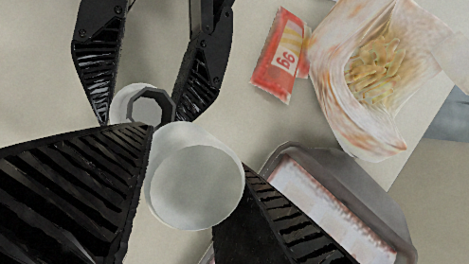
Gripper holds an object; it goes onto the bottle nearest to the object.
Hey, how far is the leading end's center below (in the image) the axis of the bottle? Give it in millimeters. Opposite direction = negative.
17.9

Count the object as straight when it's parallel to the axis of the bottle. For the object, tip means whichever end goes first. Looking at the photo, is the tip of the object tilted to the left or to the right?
To the right.

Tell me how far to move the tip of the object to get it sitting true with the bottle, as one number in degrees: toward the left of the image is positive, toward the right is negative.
7°

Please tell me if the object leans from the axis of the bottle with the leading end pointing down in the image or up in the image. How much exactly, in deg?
Up, 10°

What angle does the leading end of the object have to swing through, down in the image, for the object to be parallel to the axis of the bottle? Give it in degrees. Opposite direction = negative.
10
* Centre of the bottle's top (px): (152, 111)
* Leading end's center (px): (180, 157)

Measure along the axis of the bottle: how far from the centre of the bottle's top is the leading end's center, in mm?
Can't tell exactly when looking along the axis: roughly 14 to 25 mm. A side view would settle it.
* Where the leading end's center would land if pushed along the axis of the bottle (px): (169, 151)
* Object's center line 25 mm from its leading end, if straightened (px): (207, 170)
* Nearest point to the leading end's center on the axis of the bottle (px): (160, 108)
